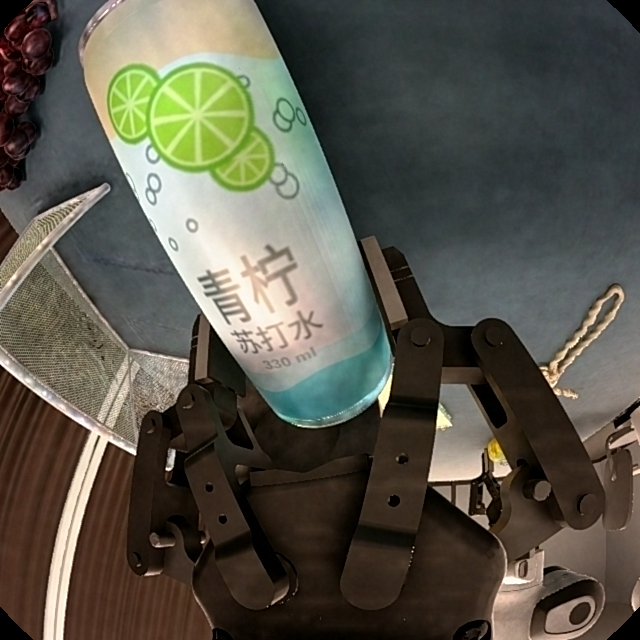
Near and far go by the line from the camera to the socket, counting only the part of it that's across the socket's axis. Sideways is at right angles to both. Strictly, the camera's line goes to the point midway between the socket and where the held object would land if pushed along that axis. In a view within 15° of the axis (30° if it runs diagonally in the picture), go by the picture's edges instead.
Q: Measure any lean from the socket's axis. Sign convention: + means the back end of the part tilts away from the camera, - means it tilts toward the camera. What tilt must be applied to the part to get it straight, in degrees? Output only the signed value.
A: -12

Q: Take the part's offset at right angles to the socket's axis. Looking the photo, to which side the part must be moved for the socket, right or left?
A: Left

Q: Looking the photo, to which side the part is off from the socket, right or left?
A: Right
